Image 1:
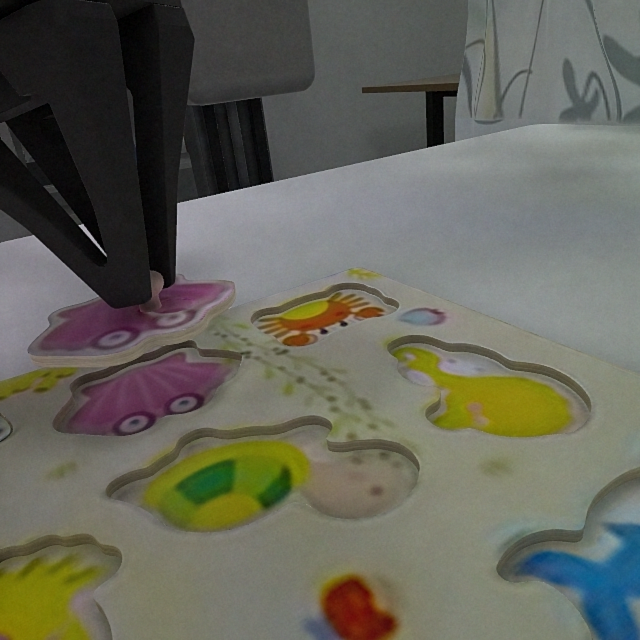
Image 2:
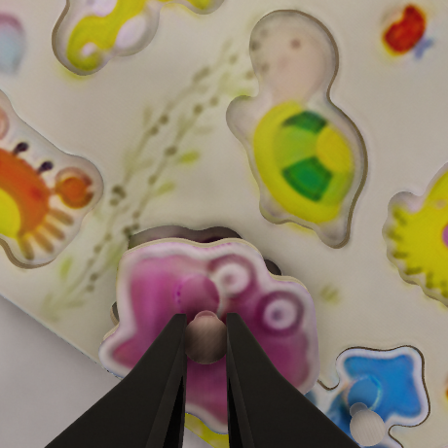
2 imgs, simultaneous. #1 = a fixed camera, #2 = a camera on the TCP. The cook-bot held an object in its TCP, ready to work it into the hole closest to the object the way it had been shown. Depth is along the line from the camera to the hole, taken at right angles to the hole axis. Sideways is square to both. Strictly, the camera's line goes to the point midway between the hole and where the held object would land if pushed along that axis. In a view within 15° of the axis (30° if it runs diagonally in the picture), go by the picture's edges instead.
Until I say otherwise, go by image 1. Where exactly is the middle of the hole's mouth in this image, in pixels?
(152, 384)
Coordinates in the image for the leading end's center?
(140, 320)
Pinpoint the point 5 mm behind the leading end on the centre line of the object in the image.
(136, 306)
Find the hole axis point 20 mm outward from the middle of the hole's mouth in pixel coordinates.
(137, 335)
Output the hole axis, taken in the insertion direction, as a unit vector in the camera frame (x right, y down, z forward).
[0.11, 0.90, 0.43]
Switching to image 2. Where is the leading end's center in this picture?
(213, 327)
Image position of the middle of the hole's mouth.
(203, 299)
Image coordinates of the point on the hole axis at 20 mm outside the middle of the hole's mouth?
(203, 331)
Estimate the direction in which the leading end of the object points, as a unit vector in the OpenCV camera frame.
[-0.06, -0.16, 0.99]
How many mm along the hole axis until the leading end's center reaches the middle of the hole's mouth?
27.1 mm
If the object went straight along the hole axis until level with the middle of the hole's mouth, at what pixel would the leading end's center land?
(211, 285)
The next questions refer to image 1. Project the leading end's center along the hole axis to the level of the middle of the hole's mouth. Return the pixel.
(160, 390)
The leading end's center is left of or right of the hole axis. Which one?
right
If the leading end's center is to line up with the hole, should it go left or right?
left
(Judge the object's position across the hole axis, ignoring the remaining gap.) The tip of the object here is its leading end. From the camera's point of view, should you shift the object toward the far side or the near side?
The far side
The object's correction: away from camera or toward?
Away from the camera.
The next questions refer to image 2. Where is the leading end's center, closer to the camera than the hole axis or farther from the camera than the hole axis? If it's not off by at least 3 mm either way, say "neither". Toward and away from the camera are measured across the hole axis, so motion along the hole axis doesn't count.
closer
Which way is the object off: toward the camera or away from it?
Toward the camera, 5.5 mm.
